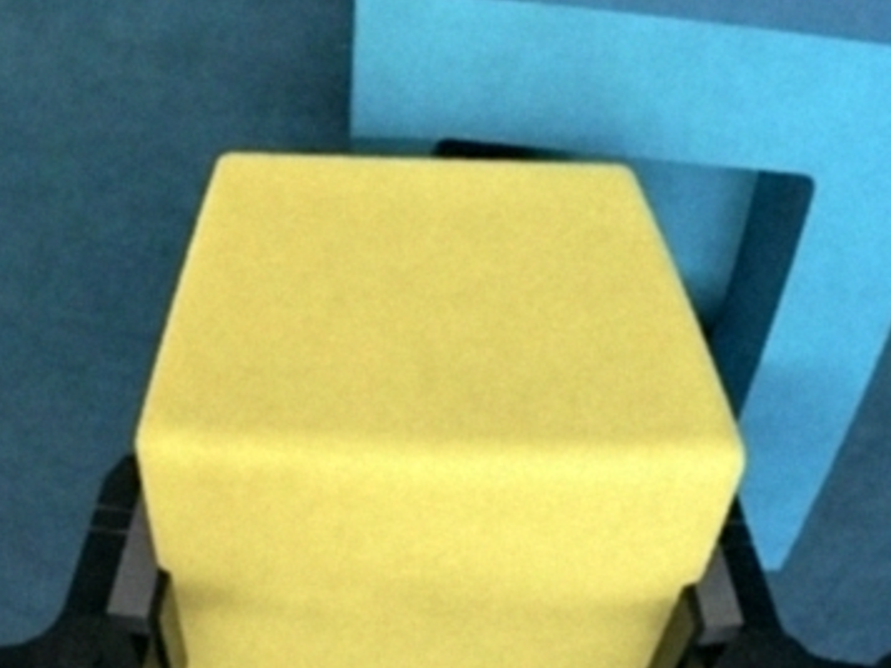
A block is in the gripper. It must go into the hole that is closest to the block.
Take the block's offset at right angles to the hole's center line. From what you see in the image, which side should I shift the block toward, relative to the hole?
The right

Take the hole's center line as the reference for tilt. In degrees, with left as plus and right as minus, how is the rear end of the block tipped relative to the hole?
-7°

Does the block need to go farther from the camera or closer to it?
Farther from the camera, by 6 mm.

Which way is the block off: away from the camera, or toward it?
toward
